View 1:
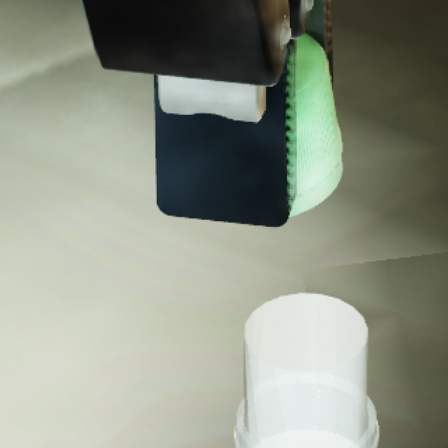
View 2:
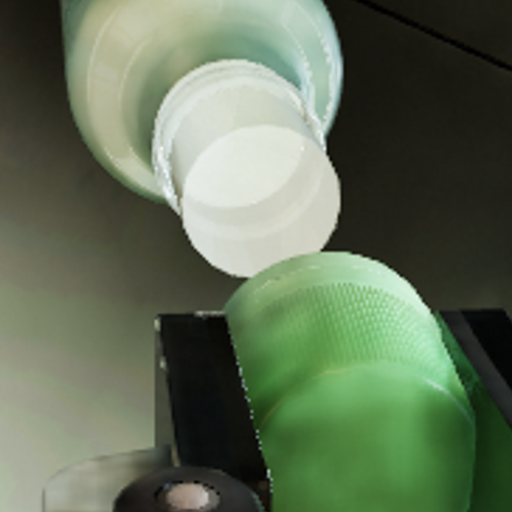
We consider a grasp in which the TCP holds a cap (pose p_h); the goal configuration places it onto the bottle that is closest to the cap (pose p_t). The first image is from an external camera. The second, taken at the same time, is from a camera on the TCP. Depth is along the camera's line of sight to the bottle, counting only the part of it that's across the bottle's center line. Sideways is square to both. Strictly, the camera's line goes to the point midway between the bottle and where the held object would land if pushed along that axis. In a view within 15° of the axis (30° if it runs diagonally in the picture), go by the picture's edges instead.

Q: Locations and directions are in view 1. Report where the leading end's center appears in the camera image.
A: (266, 177)

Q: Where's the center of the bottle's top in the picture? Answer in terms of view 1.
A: (306, 331)

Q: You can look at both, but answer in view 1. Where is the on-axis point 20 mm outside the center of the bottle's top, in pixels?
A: (306, 238)

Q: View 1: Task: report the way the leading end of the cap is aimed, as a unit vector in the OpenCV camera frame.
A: [0.12, 0.81, 0.57]

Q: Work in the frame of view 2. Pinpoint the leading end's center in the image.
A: (320, 352)

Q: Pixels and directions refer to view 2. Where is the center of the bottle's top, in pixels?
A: (260, 202)

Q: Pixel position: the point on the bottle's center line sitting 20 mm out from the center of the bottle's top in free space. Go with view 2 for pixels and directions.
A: (284, 257)

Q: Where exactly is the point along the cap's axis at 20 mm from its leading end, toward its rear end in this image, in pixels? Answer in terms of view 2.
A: (354, 460)

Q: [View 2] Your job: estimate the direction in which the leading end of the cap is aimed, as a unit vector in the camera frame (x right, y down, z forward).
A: [-0.07, -0.34, 0.94]

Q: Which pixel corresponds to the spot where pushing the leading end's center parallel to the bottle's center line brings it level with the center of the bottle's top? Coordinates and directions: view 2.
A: (275, 247)

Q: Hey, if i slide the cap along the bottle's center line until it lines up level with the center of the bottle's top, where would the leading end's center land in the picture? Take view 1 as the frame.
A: (267, 335)

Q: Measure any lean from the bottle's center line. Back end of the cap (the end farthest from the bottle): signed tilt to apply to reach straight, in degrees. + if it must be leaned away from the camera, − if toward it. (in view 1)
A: -2°

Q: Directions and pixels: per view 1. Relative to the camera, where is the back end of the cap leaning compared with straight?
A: Away from the camera

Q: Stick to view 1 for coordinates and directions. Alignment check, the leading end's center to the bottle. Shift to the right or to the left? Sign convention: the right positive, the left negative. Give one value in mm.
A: 6.4

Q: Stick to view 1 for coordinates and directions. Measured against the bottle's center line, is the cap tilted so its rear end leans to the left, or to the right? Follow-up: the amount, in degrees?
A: left, 7°

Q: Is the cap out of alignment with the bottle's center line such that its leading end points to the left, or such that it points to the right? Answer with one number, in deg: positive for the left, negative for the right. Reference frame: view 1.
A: -7

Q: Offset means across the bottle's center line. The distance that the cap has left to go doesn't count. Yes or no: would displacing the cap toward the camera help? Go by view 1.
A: No

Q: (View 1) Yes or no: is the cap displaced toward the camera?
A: Yes

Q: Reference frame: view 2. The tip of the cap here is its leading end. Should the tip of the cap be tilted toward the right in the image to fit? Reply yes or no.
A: no

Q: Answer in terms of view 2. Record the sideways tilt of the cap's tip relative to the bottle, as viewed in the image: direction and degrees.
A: Right, 3°

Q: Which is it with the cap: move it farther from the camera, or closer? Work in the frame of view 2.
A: Move it closer to the camera, 6.5 mm.
